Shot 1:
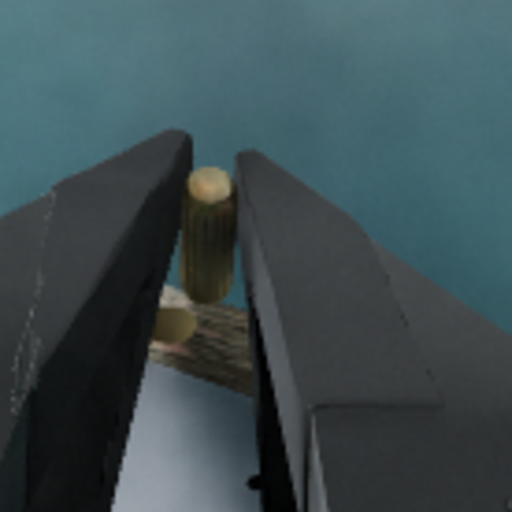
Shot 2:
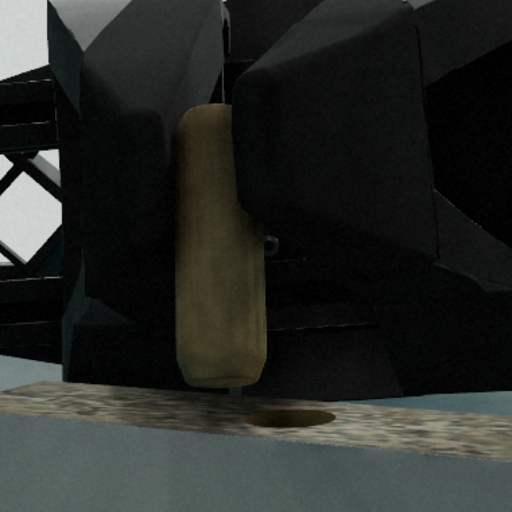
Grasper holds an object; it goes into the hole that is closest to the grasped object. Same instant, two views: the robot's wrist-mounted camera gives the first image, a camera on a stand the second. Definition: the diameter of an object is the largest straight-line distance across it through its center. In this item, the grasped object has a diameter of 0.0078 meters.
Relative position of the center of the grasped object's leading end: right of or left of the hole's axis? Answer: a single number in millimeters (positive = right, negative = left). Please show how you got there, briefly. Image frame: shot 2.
Lower end at (222, 383), hole at (290, 419)
Gap along the axis ≈ 3.8 mm
Pushed straight in, it lands at (223, 428)
Its miss has a component of 66.9 px left
Scale that way ≈ 11.6 px/mm
Offset = 66.9 / 11.6 = 5.8 mm
Answer: -5.8
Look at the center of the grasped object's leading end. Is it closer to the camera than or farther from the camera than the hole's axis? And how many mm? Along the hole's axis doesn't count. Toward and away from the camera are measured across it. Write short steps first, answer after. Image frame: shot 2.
Shot 2: lower end at (222, 383), hole at (290, 419)
Shot 1: lower end at (205, 288), hole at (168, 324)
Let g be the gap along the axis, d the offset away from shot 2's camera, and s the offset to the right in shot 2
s ≈ -5.8 mm
In shot 2 it looks 3.1 mm out along the axis: 0.98 g + 0.21 d + 0.01 s = 3.1
In shot 1 it looks 4.9 mm out along the axis: 0.78 g - 0.63 d - 0.03 s = 4.9
Solving: g = 3.8 mm, d = -2.8 mm
Answer: 2.8 mm closer
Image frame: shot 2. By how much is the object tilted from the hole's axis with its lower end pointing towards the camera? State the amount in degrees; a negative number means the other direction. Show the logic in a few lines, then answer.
If it were straight, the object would be seen about 79° from end-on
It's seen about 99° from end-on
Its top leans 99 - 79 = 20° farther from the camera, so its lower end points closer to the camera
Answer: 20
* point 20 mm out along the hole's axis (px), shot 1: (164, 206)
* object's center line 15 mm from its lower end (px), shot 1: (208, 227)
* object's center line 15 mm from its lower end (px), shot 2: (218, 215)
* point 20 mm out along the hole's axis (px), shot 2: (284, 191)
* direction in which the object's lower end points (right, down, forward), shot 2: [0.04, 0.94, -0.33]
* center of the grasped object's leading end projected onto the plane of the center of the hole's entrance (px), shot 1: (206, 309)
